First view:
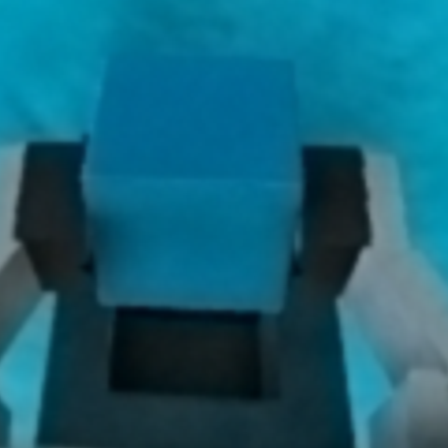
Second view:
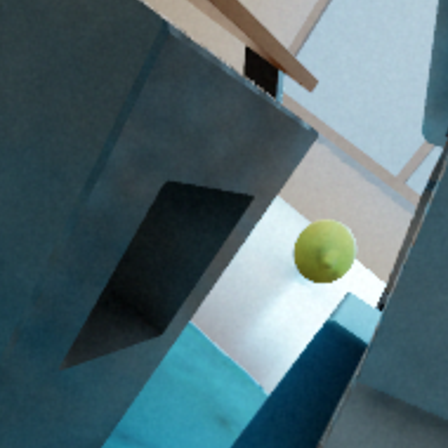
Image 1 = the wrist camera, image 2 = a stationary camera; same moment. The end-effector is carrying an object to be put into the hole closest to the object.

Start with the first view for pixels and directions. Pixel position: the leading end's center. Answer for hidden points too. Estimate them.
(193, 243)
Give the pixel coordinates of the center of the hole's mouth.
(194, 328)
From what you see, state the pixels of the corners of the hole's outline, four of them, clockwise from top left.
(115, 263), (272, 274), (281, 400), (104, 390)
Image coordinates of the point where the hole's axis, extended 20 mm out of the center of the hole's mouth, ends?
(205, 258)
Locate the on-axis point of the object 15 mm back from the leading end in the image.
(195, 180)
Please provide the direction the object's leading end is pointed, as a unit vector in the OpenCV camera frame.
[0.01, 0.63, 0.78]
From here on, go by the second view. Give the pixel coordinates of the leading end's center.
(283, 377)
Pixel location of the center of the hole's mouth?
(163, 277)
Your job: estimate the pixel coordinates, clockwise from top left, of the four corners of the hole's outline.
(165, 179), (255, 196), (161, 335), (56, 372)
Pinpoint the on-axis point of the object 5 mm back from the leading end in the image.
(310, 397)
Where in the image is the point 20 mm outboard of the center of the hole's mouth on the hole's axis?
(262, 364)
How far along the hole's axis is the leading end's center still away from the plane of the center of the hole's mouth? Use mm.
23.3 mm
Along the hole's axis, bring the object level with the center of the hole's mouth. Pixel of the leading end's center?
(169, 278)
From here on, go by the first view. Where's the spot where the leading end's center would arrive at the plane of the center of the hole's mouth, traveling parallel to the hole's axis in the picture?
(181, 326)
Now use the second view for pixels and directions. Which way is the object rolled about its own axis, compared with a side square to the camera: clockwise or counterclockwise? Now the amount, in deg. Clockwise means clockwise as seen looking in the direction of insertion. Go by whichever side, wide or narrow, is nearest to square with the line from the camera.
Counterclockwise, 18 degrees
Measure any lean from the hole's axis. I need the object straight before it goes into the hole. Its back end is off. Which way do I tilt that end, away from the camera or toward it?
Toward the camera.
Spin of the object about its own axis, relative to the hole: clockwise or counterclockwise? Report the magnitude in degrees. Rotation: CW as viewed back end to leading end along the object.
Clockwise, 2 degrees
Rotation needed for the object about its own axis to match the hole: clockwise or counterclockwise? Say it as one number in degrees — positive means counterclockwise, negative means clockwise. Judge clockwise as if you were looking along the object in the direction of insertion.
2
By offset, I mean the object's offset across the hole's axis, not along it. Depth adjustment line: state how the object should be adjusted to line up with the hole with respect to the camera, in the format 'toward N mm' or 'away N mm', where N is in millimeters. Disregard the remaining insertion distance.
toward 2.3 mm
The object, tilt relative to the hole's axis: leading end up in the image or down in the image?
Down
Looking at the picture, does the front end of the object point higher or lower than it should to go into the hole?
lower
